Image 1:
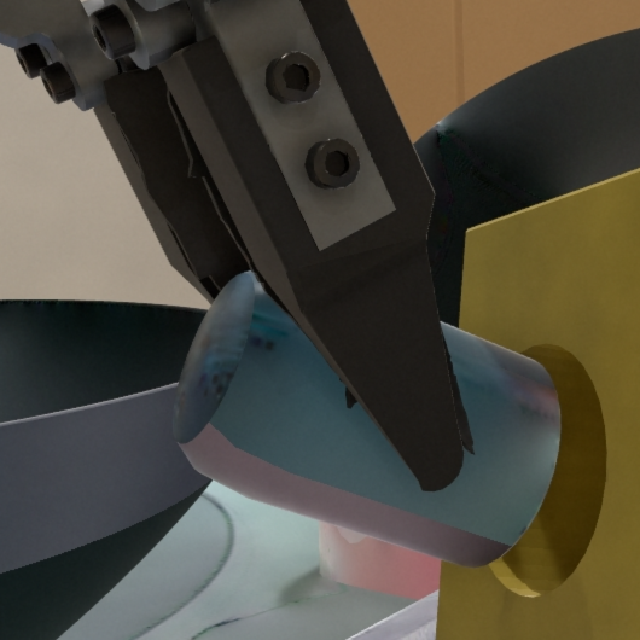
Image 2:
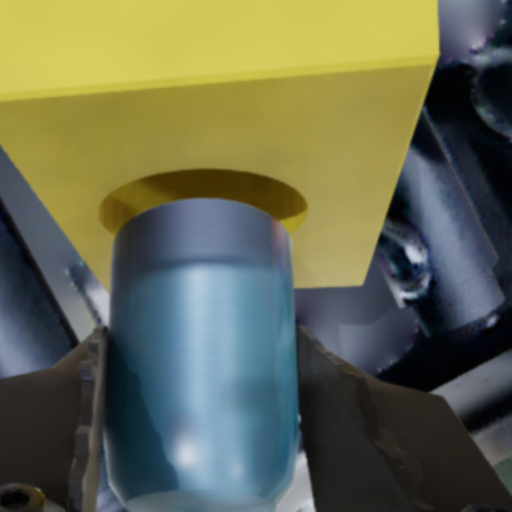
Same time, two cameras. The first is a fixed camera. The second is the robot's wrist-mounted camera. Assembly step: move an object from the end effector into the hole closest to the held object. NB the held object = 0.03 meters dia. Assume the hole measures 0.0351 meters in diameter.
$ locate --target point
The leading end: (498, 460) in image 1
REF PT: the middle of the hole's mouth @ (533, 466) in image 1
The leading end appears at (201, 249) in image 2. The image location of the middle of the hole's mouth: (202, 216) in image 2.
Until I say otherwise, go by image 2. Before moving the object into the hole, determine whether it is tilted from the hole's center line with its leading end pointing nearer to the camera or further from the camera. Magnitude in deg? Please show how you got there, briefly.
If it were straight, the object would be seen about 69° from end-on
It's seen about 58° from end-on
Its rear end leans 69 - 58 = 11° nearer to the camera, so its leading end points further from the camera
Answer: 11° further
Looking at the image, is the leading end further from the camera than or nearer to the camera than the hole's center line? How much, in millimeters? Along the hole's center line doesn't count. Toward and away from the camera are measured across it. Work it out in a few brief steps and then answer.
Image 2: leading end at (201, 249), hole at (202, 216)
Image 1: leading end at (498, 460), hole at (533, 466)
Let g be the gap along the axis, d the offset away from image 2's camera, and s the offset to the right in image 2
s ≈ -0.2 mm
In image 2 it looks 5.3 mm out along the axis: 0.92 g + 0.39 d = 5.3
In image 1 it looks -0.2 mm across the axis (down is positive): 1.0 d + 0.03 s = -0.2
Solving: g = 5.8 mm, d = -0.2 mm
Answer: 0.2 mm nearer
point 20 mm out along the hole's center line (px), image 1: (409, 452)
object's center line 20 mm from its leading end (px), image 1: (376, 416)
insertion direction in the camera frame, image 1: [0.88, 0.20, 0.44]
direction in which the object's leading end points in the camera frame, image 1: [0.83, 0.39, 0.39]
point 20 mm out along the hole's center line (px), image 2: (202, 332)
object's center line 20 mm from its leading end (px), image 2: (200, 359)
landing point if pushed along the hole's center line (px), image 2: (201, 216)
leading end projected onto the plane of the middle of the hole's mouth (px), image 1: (532, 464)
